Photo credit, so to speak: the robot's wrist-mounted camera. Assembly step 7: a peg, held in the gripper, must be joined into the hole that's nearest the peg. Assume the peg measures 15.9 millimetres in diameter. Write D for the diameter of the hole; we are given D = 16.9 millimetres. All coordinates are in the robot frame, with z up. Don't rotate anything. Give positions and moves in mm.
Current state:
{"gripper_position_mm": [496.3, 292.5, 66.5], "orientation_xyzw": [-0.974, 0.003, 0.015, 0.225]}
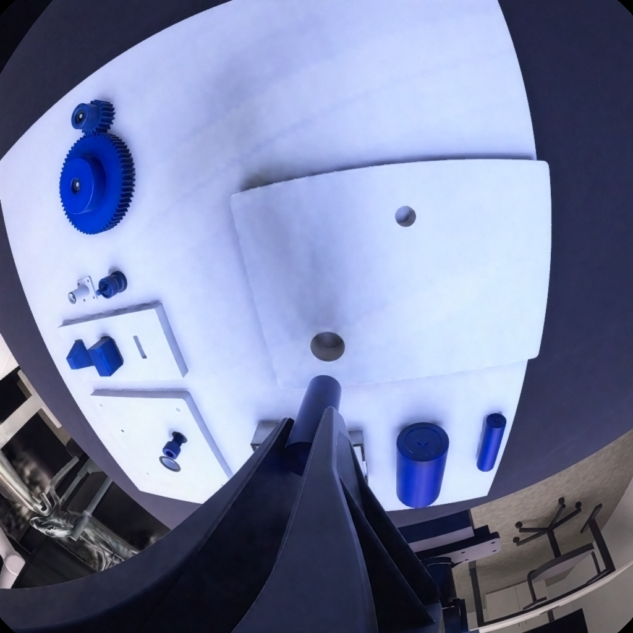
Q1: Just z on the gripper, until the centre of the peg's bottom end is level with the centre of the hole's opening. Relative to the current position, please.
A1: [0.0, 0.0, -19.6]
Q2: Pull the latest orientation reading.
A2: [-0.974, 0.003, 0.015, 0.225]
